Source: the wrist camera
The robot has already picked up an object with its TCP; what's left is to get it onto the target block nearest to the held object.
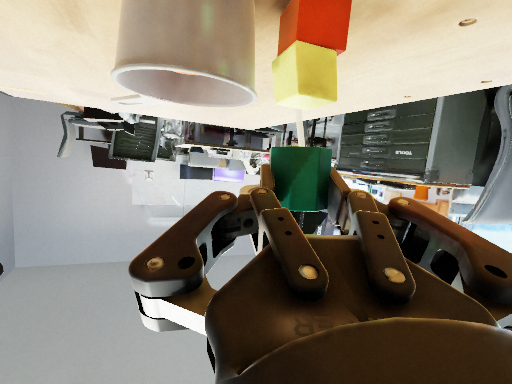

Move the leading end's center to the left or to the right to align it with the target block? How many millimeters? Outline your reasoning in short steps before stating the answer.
Leading end at [299, 148], target block at [304, 104]
Gap along the axis ≈ 29.5 mm
Pushed straight on, it lands at [304, 100]
Its miss has a component of 0.3 px to the right
Scale that way ≈ 1.58 px/mm
Offset = 0.3 / 1.58 = 0.2 mm
Answer: 0.2 mm left
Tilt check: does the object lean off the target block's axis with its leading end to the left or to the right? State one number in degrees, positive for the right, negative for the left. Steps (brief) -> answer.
Leading end at [299, 148]
30 mm back along its center line: [297, 195]
If it were straight, that would be at [294, 194]
The difference has a component of 2.6 px to the right
At about 1.55 px/mm, that's 2.6 / 1.55 = 1.7 mm
Its tail end leans asin(1.7 / 30) = 3° that way, so its leading end points to the left
Answer: -3
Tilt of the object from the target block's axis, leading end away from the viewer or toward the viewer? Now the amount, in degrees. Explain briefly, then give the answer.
If it were straight, the object would be seen about 87° from end-on
It's seen about 86° from end-on
Its tail end leans 87 - 86 = 1° toward the viewer, so its leading end points away from the viewer
Answer: 1° away
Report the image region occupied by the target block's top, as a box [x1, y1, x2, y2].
[274, 94, 338, 111]
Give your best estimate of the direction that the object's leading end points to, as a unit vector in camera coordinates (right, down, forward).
[0.03, -0.99, -0.10]
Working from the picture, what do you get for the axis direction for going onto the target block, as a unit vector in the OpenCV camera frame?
[0.08, -0.99, -0.13]
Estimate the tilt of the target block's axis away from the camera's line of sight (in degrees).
77
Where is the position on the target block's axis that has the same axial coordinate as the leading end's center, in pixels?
[299, 149]
